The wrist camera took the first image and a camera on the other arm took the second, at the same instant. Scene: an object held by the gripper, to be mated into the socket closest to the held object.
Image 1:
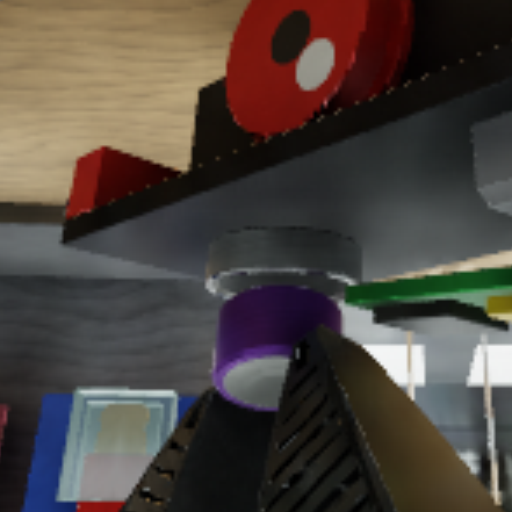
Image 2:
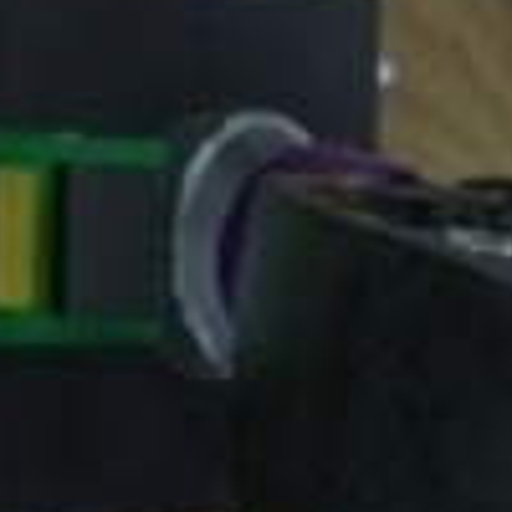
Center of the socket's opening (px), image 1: (284, 288)
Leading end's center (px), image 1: (281, 315)
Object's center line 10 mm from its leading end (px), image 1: (277, 383)
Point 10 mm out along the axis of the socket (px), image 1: (280, 361)
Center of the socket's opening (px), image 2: (260, 245)
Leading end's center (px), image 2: (298, 247)
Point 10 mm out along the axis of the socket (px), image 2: (355, 246)
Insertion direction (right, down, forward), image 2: [-0.70, -0.08, 0.71]
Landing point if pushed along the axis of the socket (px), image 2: (262, 246)
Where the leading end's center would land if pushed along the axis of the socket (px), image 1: (282, 288)
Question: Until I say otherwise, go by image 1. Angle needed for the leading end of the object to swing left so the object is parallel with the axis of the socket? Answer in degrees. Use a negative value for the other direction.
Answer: -0.3
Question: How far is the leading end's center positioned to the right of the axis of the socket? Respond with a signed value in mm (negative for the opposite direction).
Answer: -0.2
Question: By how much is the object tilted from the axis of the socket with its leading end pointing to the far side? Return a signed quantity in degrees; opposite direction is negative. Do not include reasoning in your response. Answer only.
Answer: 18.8
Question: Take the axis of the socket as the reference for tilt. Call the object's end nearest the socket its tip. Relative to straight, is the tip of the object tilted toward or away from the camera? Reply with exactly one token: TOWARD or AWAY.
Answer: AWAY
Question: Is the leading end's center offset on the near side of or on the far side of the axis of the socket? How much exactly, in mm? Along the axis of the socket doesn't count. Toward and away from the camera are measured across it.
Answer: Far side, 0.2 mm
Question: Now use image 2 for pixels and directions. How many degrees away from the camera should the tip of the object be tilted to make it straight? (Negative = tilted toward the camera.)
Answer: -14.6°
